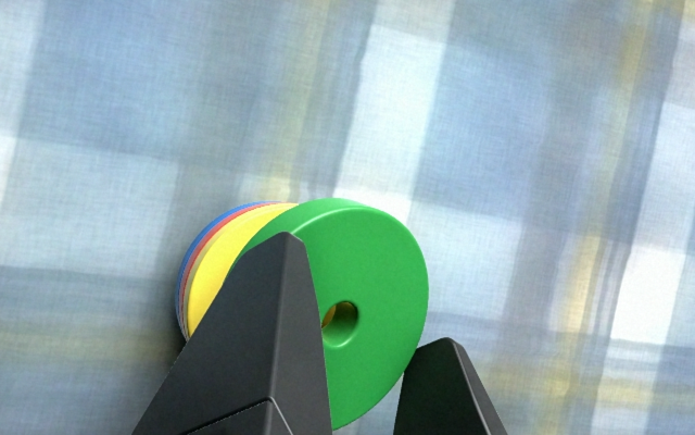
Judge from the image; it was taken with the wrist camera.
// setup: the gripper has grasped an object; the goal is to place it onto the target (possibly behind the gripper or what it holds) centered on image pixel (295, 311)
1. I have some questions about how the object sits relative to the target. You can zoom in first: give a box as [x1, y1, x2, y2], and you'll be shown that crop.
[80, 55, 460, 435]
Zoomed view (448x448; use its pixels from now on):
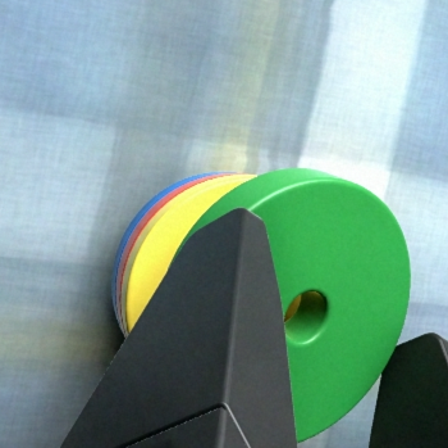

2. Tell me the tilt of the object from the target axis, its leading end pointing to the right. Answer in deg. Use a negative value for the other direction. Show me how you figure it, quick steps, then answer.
Leading end at (278, 300)
10 mm back along its center line: (316, 323)
If it were straight, that would be at (298, 312)
The difference has a component of 19.5 px to the right
At about 6.44 px/mm, that's 19.5 / 6.44 = 3.0 mm
Its rear end leans asin(3.0 / 10) = 17° that way, so its leading end points to the left
Answer: -17

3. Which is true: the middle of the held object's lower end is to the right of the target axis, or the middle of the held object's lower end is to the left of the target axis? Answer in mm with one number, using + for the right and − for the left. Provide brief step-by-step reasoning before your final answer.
Leading end at (278, 300), target at (253, 301)
Gap along the axis ≈ 12.2 mm
Pushed straight on, it lands at (257, 287)
Its miss has a component of 4.6 px to the right
Scale that way ≈ 5.64 px/mm
Offset = 4.6 / 5.64 = 0.8 mm
Answer: 0.8

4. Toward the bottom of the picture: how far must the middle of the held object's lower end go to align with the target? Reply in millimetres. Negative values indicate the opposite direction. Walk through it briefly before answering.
Leading end at (278, 300), target at (253, 301)
Gap along the axis ≈ 12.2 mm
Pushed straight on, it lands at (257, 287)
Its miss has a component of 14.3 px toward the top of the picture
Scale that way ≈ 5.78 px/mm
Offset = 14.3 / 5.78 = 2.5 mm
Answer: 2.5

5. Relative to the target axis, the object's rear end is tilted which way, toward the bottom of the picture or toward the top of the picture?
down

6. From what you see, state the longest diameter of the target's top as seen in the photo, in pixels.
256 px

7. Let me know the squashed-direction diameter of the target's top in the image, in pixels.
238 px

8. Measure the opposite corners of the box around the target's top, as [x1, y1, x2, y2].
[125, 176, 368, 426]

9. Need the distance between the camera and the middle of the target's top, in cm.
14.2 cm

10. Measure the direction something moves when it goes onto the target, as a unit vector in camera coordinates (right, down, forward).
[-0.33, -0.06, 0.94]

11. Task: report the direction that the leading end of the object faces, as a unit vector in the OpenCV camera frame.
[-0.59, -0.24, 0.77]

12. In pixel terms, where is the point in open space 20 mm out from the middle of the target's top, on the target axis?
(288, 326)
